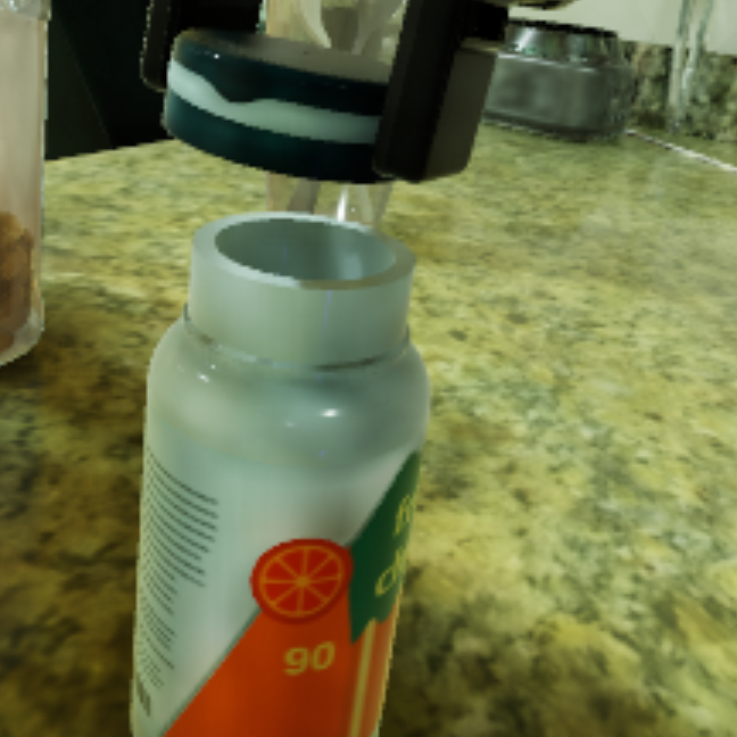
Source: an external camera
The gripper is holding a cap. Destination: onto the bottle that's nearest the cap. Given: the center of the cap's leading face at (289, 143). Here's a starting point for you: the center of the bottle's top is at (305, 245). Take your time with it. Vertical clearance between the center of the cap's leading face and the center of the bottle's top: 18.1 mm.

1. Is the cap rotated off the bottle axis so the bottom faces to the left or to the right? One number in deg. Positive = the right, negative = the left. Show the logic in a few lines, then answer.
Bottom at (289, 143)
10 mm back along its center line: (300, 82)
If it were straight, that would be at (295, 81)
The difference has a component of 5.4 px to the right
At about 6.38 px/mm, that's 5.4 / 6.38 = 0.8 mm
Its top leans asin(0.8 / 10) = 5° that way, so its bottom points to the left
So: -5
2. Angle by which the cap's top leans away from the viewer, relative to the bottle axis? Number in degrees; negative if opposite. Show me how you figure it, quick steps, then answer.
If it were straight, the cap would be seen about 78° from end-on
It's seen about 77° from end-on
Its top leans 78 - 77 = 1° toward the viewer, so its bottom points away from the viewer
So: -1
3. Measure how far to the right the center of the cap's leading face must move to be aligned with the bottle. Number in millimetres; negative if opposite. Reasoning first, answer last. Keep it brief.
Bottom at (289, 143), bottle at (305, 245)
Gap along the axis ≈ 18.1 mm
Pushed straight on, it lands at (277, 249)
Its miss has a component of 26.8 px to the left
Scale that way ≈ 5.92 px/mm
Offset = 26.8 / 5.92 = 4.5 mm
So: 4.5
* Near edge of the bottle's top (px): (302, 287)
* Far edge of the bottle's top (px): (307, 212)
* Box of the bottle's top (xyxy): [192, 211, 416, 288]
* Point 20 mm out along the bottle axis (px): (318, 131)
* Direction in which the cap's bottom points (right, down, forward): [-0.20, 0.94, 0.29]
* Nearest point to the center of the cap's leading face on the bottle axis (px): (317, 142)
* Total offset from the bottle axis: 5.8 mm
